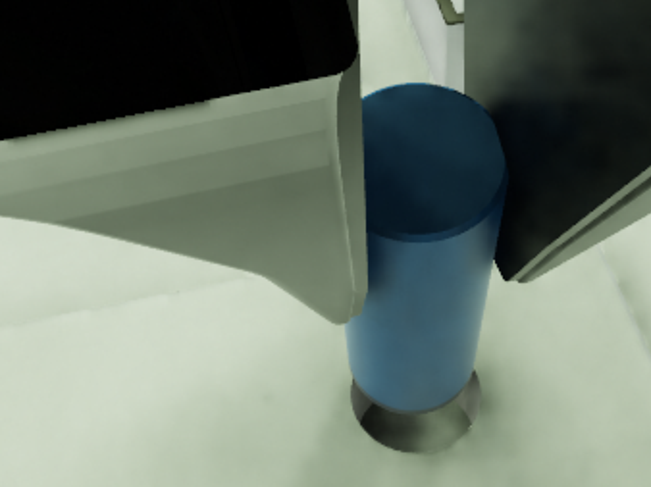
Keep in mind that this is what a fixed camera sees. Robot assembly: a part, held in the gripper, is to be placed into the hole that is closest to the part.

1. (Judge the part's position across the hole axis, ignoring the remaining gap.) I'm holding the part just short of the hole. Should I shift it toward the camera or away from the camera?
I should shift it toward the camera.
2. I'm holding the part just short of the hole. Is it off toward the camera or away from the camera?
It's off away from the camera.
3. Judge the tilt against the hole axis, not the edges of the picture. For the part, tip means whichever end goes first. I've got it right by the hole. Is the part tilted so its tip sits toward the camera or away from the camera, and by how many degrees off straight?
Tip away from the camera, 12°
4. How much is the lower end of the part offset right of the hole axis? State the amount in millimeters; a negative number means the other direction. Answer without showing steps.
-1
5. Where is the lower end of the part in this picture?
(411, 353)
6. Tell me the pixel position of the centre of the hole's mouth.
(415, 391)
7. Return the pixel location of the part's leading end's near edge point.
(410, 416)
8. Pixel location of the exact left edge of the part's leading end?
(348, 352)
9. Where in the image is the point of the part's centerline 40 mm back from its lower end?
(418, 208)
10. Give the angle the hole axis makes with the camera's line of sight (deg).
29°
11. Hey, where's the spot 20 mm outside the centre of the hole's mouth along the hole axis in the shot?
(416, 305)
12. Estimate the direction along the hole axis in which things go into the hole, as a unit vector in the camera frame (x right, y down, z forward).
[0.01, 0.68, 0.74]
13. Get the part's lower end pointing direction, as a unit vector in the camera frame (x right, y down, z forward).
[0.00, 0.51, 0.86]
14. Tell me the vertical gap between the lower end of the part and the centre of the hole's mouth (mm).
6 mm
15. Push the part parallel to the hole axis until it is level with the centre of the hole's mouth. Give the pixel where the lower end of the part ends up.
(411, 378)
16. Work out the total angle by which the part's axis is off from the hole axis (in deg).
12°
